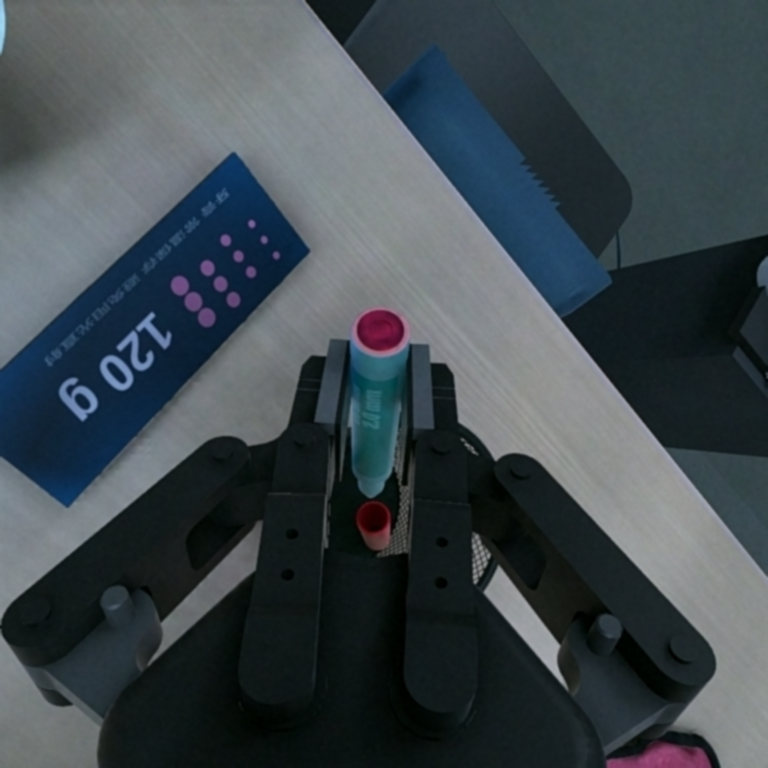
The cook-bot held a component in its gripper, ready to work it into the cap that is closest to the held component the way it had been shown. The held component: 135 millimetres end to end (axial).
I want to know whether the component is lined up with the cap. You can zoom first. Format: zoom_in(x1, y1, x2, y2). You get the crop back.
zoom_in(320, 460, 420, 560)
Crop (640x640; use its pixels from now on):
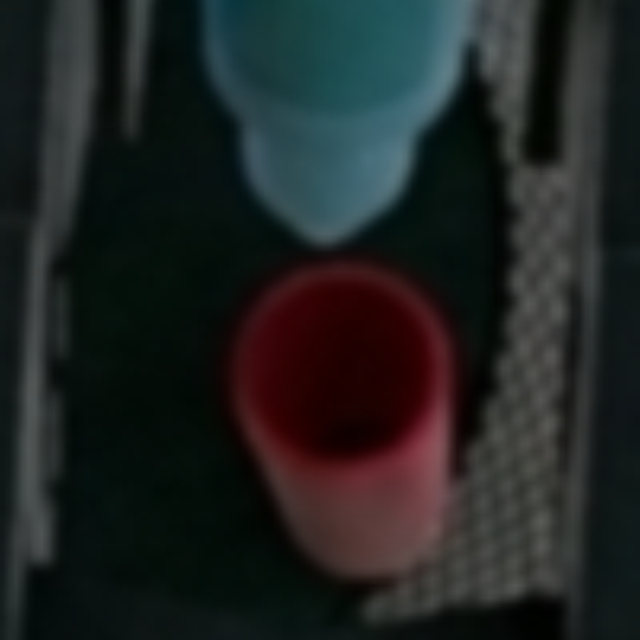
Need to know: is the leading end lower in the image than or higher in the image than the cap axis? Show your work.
Leading end at [323, 222], cap at [341, 369]
Gap along the axis ≈ 31.1 mm
Pushed straight in, it lands at [345, 337]
Its miss has a component of 31.3 px up in the image
Scale that way ≈ 12.88 px/mm
Offset = 31.3 / 12.88 = 2.4 mm
Answer: Higher
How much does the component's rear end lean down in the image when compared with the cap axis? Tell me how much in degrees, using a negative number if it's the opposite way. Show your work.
Leading end at [323, 222]
30 mm back along its center line: [332, 70]
If it were straight, that would be at [298, 88]
The difference has a component of 18.4 px up in the image
At about 15.09 px/mm, that's 18.4 / 15.09 = 1.2 mm
Its rear end leans asin(1.2 / 30) = 2° that way, so its leading end points down in the image
Answer: -2
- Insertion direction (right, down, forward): [0.03, 0.44, 0.90]
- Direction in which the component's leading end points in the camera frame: [-0.04, 0.48, 0.88]
